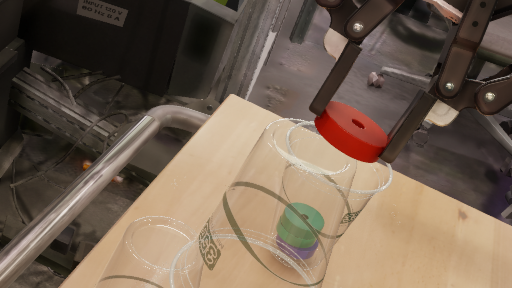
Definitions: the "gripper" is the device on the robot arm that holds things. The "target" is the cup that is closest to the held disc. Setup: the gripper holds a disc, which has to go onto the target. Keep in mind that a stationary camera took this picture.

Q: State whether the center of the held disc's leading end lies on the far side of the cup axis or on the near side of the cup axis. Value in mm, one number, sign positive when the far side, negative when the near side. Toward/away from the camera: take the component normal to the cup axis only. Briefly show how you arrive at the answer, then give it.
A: Leading end at [346, 139], cup at [309, 150]
Gap along the axis ≈ 19.7 mm
Pushed straight on, it lands at [331, 170]
Its miss has a component of 9.2 px to the near side
Scale that way ≈ 0.99 px/mm
Offset = 9.2 / 0.99 = 9.3 mm
So: -9.3

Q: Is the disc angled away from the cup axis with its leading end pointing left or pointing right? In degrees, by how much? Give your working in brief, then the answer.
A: Leading end at [346, 139]
10 mm back along its center line: [356, 123]
If it were straight, that would be at [354, 123]
The difference has a component of 2.9 px right
At about 2.07 px/mm, that's 2.9 / 2.07 = 1.4 mm
Its rear end leans asin(1.4 / 10) = 8° that way, so its leading end points left
So: left, 8°

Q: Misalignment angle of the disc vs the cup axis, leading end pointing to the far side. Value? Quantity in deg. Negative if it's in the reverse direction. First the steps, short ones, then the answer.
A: If it were straight, the disc would be seen about 62° from end-on
It's seen about 70° from end-on
Its rear end leans 70 - 62 = 8° to the far side, so its leading end points to the near side
So: -8

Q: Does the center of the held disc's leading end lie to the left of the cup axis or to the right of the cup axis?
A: right
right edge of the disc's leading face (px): [378, 159]
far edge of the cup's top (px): [318, 133]
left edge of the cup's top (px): [273, 133]
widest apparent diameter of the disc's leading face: 76 px
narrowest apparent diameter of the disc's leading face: 26 px
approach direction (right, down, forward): [-0.32, 0.79, 0.52]
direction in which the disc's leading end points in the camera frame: [-0.48, 0.78, 0.41]
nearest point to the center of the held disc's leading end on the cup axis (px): [323, 119]
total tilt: 11°
